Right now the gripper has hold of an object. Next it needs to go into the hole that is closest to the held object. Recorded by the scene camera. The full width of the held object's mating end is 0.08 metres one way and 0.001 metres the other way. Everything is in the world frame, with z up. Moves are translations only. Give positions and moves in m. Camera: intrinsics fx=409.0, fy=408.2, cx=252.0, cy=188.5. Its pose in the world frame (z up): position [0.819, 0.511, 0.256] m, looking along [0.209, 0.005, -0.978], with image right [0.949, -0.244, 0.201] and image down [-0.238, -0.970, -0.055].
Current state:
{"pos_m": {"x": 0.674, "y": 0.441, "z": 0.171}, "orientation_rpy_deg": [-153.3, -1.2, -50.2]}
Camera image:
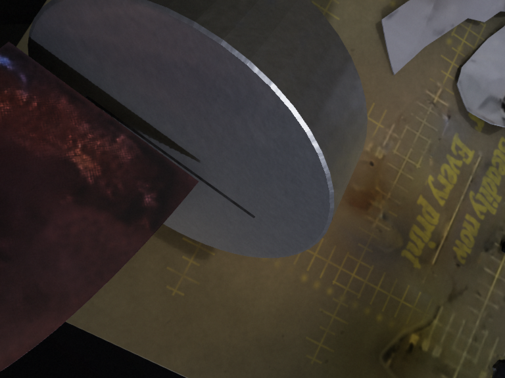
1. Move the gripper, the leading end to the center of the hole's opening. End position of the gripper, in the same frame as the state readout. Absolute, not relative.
{"x": 0.693, "y": 0.422, "z": 0.157}

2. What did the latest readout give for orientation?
[-153.3, -1.2, -50.2]
